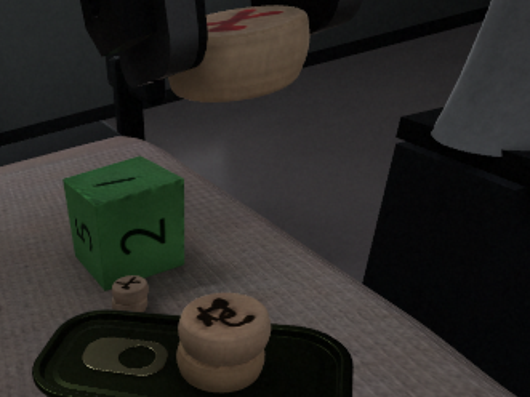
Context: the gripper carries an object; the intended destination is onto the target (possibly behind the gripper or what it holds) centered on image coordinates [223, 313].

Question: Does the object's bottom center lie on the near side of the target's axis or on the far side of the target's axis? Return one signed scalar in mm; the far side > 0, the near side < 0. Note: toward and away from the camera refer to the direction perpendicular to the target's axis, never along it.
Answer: -7

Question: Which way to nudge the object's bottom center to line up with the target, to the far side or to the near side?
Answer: far side

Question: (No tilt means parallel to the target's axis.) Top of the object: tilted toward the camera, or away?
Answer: Toward

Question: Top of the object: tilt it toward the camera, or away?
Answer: Away

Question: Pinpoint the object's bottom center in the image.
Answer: (232, 83)

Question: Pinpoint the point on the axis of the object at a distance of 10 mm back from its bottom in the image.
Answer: (236, 21)

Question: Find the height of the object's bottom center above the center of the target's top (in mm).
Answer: 58 mm

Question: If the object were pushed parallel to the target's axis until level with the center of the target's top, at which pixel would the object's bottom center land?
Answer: (223, 327)
